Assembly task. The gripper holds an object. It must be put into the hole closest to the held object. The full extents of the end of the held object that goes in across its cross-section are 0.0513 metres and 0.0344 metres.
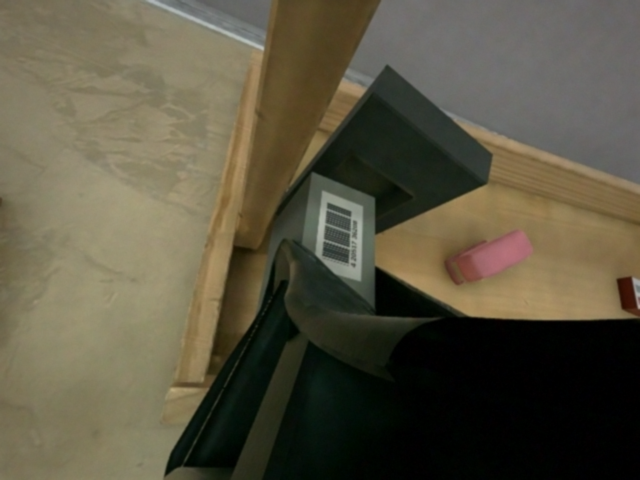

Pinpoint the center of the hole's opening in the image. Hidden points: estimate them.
(354, 197)

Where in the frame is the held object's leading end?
(320, 211)

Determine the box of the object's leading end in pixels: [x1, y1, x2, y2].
[273, 170, 375, 240]

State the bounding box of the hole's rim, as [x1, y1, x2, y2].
[306, 152, 414, 229]

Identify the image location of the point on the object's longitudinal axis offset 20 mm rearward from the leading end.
(316, 243)

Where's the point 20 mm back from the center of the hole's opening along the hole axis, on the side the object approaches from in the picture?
(341, 226)

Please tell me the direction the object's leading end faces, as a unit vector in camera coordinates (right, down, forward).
[0.09, -0.86, 0.50]

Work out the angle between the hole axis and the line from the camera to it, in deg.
55°

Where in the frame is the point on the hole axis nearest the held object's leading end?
(343, 221)

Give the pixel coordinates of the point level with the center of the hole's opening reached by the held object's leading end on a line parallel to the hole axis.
(331, 188)

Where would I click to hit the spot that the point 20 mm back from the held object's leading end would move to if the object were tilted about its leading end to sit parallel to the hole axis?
(305, 242)

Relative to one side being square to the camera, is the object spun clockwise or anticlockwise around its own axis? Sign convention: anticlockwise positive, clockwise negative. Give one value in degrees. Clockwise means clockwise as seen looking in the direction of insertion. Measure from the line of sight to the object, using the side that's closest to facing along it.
-24

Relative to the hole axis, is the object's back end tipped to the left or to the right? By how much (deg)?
Right, 16°

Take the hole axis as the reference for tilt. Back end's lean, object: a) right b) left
a

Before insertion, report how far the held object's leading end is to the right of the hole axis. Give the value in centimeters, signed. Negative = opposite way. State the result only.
-1.4

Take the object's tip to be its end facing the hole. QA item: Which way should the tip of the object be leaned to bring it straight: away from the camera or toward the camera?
The tip should be leaned 7° toward the camera.

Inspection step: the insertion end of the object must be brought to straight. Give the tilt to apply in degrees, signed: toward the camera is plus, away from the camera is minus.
7°

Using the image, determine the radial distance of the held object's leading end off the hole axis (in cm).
1.4 cm

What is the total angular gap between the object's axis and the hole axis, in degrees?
17°
